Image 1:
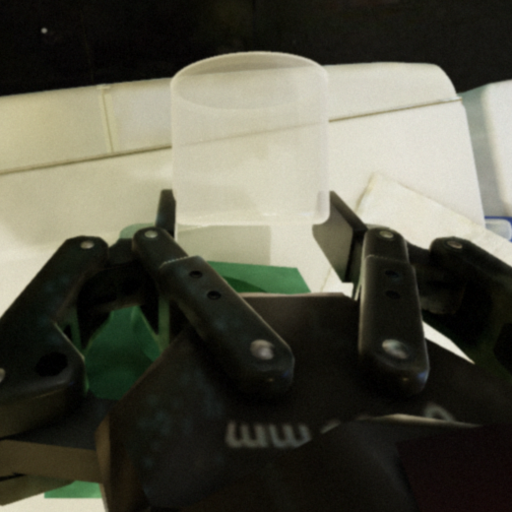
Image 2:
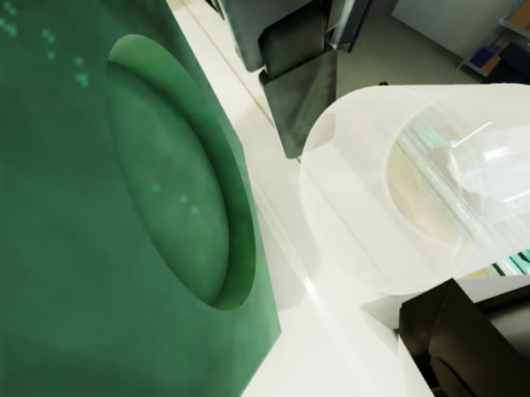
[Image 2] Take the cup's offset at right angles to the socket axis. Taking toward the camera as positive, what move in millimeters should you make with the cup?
10.0 mm
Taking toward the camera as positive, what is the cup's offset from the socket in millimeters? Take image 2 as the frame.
-10.0 mm
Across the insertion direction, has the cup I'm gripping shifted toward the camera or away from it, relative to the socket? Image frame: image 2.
It has shifted away from the camera.
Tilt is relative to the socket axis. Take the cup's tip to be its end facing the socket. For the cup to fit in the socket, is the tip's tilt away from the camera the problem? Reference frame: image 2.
No
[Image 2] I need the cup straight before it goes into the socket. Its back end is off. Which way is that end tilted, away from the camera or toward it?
Away from the camera.
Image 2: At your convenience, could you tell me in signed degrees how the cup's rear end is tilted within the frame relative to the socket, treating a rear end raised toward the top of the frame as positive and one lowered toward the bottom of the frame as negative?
-6.9°
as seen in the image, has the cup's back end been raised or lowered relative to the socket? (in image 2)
it's been lowered.
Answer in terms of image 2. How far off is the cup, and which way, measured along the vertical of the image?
16.2 mm toward the bottom
